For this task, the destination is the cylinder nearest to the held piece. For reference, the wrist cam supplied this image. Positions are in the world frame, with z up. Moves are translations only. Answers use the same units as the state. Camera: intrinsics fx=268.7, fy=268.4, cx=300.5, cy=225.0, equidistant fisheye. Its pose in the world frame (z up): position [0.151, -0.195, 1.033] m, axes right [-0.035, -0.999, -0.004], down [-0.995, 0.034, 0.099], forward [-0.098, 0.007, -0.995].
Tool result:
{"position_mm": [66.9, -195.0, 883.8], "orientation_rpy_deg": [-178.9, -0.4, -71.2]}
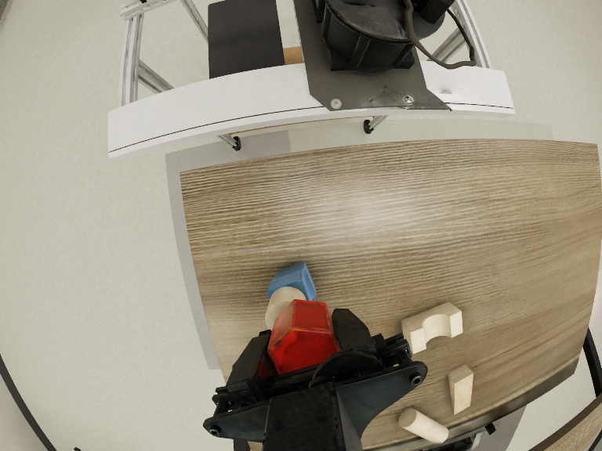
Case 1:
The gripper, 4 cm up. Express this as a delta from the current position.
[0.0, 0.0, 40.0]
